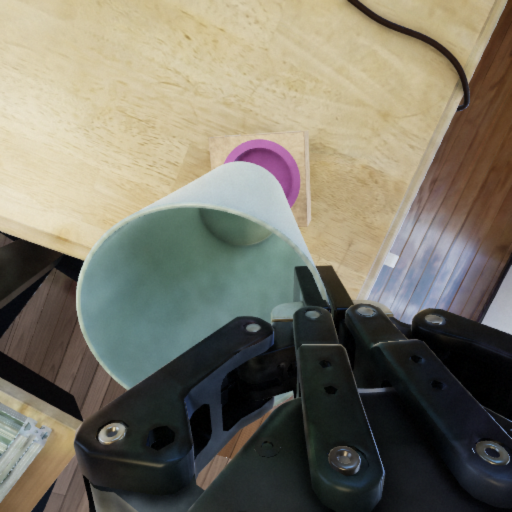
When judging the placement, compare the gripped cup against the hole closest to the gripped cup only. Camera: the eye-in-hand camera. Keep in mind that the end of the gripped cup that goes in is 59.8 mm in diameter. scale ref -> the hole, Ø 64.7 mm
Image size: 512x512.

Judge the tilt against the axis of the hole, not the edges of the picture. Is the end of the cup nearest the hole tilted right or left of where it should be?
left

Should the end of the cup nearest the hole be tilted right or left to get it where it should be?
right

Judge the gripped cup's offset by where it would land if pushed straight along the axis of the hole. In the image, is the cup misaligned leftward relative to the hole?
No

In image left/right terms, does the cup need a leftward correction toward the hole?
Yes

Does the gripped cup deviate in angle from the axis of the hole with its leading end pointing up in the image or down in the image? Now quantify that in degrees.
up, 7°

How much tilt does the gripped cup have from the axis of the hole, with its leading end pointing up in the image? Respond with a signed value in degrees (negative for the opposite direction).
7

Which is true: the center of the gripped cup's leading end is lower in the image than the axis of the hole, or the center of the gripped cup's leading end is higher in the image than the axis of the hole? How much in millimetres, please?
higher, 8.8 mm

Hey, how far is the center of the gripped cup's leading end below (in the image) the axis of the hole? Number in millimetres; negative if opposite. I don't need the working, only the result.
-8.8

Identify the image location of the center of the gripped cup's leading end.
(241, 205)

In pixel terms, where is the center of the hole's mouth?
(259, 181)

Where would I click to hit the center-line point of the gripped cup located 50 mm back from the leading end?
(230, 236)

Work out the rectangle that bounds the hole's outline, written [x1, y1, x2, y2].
[228, 147, 292, 213]

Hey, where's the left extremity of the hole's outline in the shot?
(228, 180)

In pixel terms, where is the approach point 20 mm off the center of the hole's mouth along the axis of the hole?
(255, 184)

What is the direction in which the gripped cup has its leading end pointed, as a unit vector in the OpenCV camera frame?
[0.08, -0.43, 0.90]

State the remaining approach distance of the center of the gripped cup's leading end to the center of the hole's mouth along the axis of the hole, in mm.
Unclear from this far: roughly 142 to 186 mm. A closer look would help.

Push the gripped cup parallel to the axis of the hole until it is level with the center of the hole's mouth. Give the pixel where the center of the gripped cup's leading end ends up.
(284, 173)

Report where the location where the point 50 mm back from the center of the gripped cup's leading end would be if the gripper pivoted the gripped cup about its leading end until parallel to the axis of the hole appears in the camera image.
(215, 224)

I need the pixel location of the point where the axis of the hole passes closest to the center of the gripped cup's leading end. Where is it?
(204, 217)
